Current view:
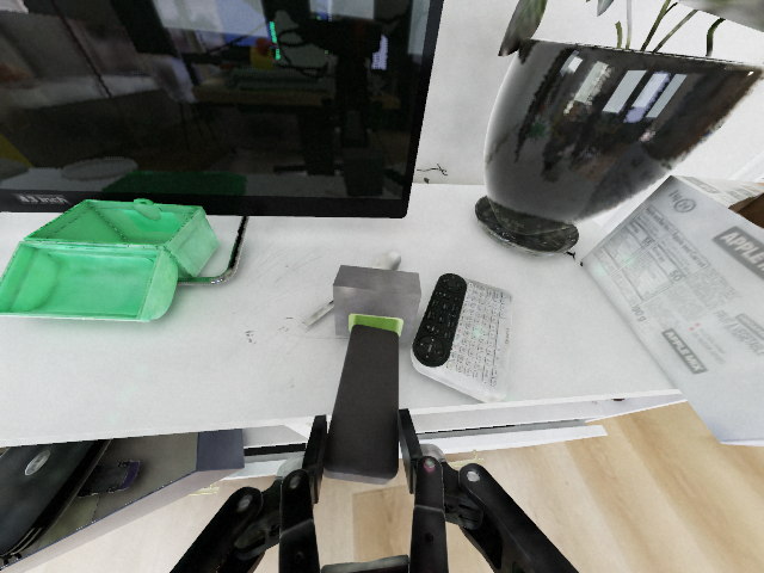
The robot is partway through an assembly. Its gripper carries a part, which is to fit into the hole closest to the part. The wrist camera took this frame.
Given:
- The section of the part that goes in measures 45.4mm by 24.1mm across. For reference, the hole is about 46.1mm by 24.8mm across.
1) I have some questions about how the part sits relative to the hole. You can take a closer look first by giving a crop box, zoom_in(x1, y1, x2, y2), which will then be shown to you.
zoom_in(280, 250, 560, 530)
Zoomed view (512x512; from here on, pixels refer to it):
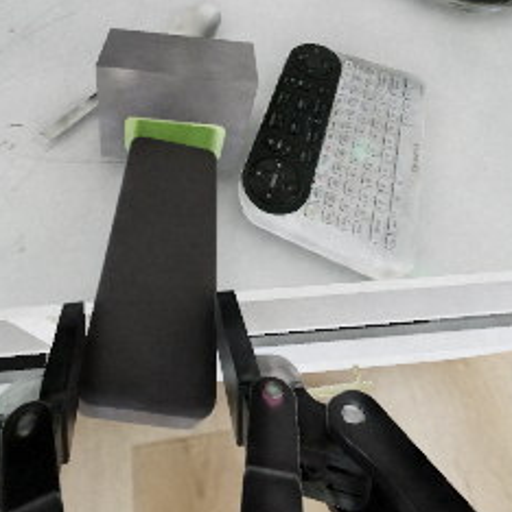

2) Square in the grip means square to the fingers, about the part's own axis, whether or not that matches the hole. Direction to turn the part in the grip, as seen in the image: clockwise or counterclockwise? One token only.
counterclockwise

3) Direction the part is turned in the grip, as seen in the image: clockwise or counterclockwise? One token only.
clockwise

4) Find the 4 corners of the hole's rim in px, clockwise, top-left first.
[131, 119], [219, 128], [213, 159], [131, 150]

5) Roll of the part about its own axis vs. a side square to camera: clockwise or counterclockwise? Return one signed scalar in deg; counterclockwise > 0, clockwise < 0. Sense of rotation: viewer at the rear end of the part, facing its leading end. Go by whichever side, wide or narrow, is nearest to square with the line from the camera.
-8

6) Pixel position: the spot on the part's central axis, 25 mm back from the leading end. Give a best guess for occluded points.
[167, 193]

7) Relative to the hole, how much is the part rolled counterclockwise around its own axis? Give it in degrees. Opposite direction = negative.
-8

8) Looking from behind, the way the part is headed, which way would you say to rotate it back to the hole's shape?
Counterclockwise.

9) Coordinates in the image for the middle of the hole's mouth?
[173, 139]

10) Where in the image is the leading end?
[171, 153]

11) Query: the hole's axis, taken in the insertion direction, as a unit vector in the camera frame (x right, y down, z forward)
[0.06, -0.61, 0.79]

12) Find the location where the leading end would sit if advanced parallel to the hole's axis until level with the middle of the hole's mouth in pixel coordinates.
[172, 145]

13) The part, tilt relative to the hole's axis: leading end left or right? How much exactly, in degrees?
0°

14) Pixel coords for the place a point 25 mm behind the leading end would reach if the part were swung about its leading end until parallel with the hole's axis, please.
[167, 193]

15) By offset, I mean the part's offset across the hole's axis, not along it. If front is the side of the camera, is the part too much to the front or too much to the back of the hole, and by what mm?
Too much to the back, 4.6 mm.

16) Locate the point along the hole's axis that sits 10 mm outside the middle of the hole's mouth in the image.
[172, 154]
